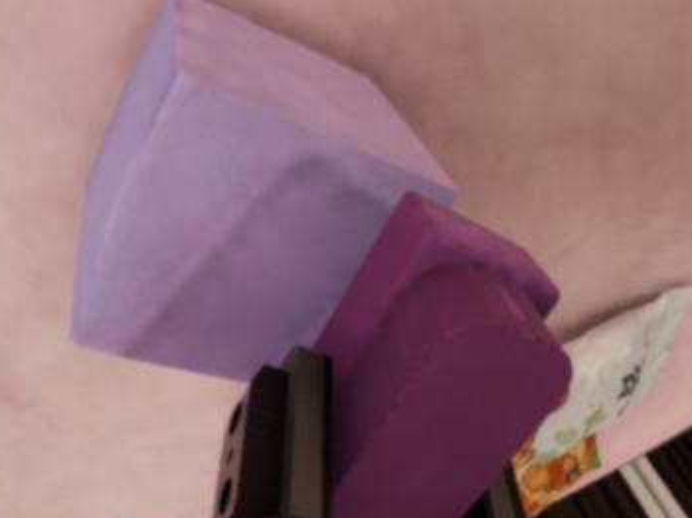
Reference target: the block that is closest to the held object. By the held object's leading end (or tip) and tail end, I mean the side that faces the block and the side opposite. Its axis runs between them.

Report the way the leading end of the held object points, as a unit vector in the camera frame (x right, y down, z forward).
[-0.21, -0.43, 0.88]
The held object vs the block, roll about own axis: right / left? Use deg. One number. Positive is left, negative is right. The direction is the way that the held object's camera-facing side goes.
1
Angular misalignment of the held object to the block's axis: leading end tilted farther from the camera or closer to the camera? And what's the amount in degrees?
16° farther
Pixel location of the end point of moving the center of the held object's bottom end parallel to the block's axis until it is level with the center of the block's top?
(362, 283)
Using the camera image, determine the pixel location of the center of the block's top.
(258, 273)
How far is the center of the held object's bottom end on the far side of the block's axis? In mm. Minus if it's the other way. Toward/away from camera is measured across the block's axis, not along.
14.1
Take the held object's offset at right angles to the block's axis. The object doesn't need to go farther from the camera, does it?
No, it doesn't.
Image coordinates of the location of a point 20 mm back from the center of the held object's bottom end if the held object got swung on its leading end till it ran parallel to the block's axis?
(427, 418)
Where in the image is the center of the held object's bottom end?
(391, 344)
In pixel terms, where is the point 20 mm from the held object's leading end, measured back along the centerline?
(410, 405)
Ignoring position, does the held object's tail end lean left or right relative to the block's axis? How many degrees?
7° left
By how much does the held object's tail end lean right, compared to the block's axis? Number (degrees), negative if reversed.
-7
